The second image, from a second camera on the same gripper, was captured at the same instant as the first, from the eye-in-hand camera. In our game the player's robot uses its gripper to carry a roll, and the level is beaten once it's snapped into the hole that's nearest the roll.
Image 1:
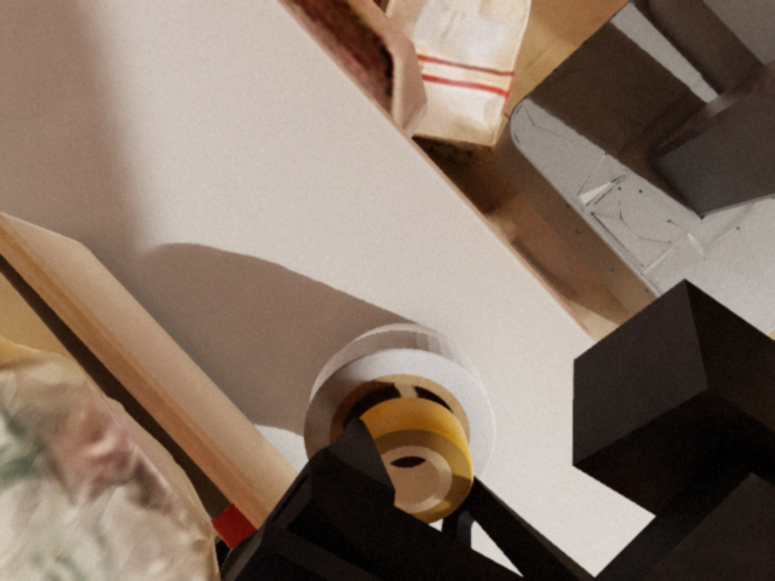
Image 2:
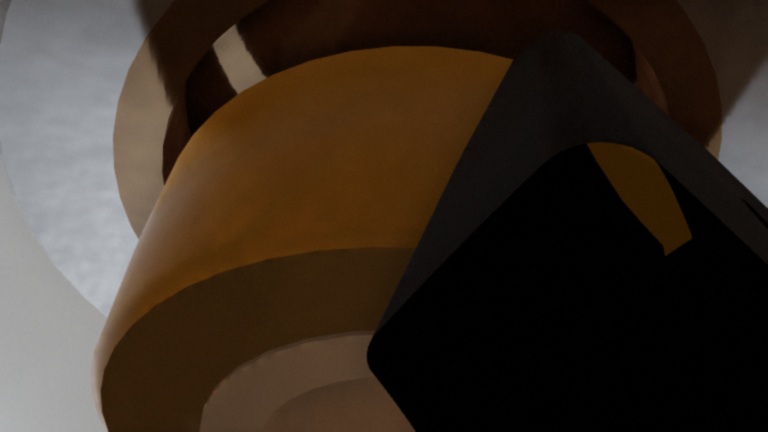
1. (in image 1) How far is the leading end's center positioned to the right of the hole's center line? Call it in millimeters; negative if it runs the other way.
2.2
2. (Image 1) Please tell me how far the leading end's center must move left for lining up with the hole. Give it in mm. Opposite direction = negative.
2.2
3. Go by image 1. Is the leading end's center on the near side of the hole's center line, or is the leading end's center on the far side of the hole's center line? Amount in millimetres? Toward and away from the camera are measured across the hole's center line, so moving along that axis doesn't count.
0.0 mm
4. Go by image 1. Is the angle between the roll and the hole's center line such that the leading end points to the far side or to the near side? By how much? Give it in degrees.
Near side, 5°
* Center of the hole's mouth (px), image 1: (399, 438)
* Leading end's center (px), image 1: (406, 445)
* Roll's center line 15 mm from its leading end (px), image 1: (409, 473)
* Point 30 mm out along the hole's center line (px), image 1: (403, 487)
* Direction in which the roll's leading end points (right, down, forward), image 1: [-0.04, -0.39, 0.92]
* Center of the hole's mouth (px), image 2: (416, 198)
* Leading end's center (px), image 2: (418, 259)
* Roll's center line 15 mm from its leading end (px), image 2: (409, 414)
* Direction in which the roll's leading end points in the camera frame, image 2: [0.07, -0.69, 0.72]
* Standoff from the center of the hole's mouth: 5.5 mm
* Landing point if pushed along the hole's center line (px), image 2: (415, 216)
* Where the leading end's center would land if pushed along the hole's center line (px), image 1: (405, 437)
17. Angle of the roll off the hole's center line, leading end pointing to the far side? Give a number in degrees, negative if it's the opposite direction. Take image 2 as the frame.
0
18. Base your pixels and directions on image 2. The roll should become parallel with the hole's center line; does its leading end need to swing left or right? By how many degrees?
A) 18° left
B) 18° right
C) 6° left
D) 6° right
C
